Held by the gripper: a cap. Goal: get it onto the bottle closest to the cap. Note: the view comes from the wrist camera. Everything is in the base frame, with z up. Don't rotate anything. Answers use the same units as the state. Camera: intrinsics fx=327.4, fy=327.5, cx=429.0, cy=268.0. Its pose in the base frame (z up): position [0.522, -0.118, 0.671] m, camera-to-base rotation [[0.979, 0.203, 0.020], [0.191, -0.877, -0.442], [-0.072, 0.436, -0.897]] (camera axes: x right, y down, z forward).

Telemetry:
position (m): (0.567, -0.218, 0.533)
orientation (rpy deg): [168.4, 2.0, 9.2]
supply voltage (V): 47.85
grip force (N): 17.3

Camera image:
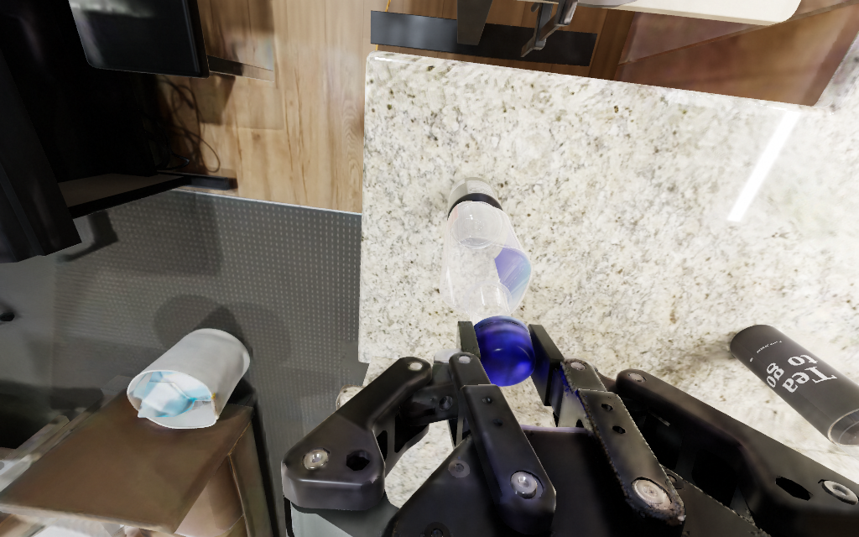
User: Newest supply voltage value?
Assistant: 47.85 V
